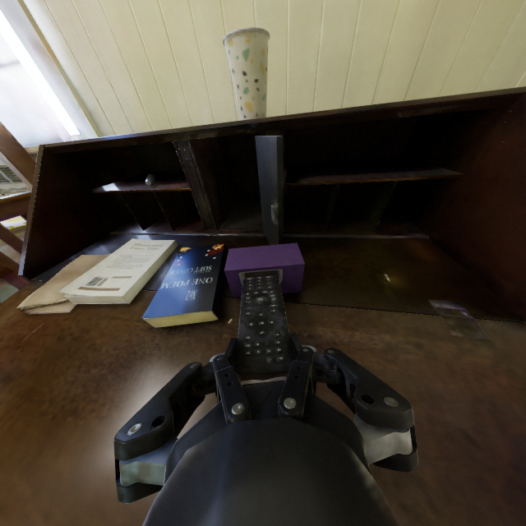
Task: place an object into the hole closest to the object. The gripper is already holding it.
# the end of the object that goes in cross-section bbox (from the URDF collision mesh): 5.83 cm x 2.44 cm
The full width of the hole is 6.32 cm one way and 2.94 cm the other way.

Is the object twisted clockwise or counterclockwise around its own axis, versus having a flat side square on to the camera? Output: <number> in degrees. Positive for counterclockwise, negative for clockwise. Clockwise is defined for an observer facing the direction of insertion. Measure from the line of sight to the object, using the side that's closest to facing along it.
2
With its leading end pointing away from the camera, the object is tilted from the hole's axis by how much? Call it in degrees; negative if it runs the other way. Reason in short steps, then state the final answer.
If it were straight, the object would be seen about 47° from end-on
It's seen about 43° from end-on
Its rear end leans 47 - 43 = 4° toward the camera, so its leading end points away from the camera
Answer: 4
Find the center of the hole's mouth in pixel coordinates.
(261, 277)
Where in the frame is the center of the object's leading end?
(261, 281)
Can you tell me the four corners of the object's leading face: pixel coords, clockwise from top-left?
(244, 277), (277, 274), (277, 284), (246, 287)
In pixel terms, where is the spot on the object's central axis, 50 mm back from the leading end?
(262, 305)
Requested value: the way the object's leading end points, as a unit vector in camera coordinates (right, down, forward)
[-0.04, -0.59, 0.80]
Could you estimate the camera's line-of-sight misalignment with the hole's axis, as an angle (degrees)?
46 degrees
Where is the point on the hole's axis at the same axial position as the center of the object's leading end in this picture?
(261, 280)
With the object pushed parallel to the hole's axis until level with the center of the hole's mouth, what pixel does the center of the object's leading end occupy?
(261, 278)
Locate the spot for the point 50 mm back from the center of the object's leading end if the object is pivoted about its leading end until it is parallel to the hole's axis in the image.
(262, 307)
